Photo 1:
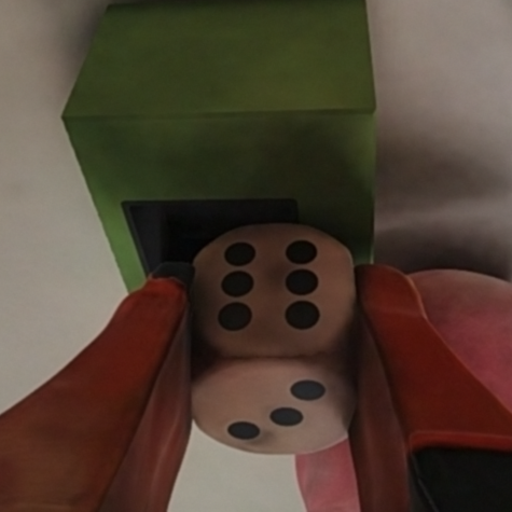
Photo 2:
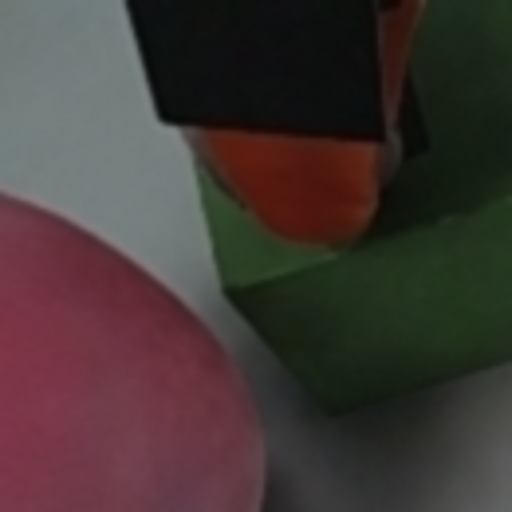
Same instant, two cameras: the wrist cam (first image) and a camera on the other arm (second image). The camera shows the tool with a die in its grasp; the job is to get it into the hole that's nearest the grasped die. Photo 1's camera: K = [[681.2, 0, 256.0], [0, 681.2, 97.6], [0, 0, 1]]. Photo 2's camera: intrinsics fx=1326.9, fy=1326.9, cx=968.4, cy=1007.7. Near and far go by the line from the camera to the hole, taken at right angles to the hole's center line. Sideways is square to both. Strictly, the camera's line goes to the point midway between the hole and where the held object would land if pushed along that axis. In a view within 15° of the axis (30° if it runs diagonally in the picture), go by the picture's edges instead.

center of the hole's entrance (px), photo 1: (219, 256)
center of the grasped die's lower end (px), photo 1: (277, 274)
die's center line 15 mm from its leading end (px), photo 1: (276, 342)
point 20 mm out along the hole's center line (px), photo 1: (206, 351)
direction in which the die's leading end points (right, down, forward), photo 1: [0.04, -0.58, 0.81]
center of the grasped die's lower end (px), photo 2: (313, 144)
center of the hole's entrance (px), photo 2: (316, 103)
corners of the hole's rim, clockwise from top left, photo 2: (213, 60), (384, 6), (422, 147), (247, 203)
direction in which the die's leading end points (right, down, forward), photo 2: [-0.03, 0.17, 0.98]
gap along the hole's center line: 3.4 mm
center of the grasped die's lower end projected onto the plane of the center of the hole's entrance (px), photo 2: (324, 160)
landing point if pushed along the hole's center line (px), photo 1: (278, 259)

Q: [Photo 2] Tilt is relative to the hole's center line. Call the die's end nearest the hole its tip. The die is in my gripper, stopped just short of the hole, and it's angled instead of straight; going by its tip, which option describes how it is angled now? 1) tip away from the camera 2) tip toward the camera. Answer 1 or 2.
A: 1

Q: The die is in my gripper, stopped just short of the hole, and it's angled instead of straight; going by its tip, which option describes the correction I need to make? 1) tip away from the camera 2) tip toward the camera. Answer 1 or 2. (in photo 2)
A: 2

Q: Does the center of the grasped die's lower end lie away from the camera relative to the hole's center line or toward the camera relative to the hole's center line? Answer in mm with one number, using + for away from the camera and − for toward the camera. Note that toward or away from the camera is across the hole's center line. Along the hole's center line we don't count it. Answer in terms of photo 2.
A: -10.8

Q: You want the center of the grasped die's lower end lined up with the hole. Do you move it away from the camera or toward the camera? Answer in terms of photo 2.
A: away

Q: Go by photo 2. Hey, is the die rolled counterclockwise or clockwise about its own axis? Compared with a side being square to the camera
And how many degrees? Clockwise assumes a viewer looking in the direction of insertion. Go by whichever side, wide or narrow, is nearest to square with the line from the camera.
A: clockwise, 12°

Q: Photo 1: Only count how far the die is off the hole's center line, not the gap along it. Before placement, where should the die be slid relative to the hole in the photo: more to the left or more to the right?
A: It should be slid more to the left.

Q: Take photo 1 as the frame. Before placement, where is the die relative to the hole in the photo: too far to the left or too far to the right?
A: It's too far to the right.
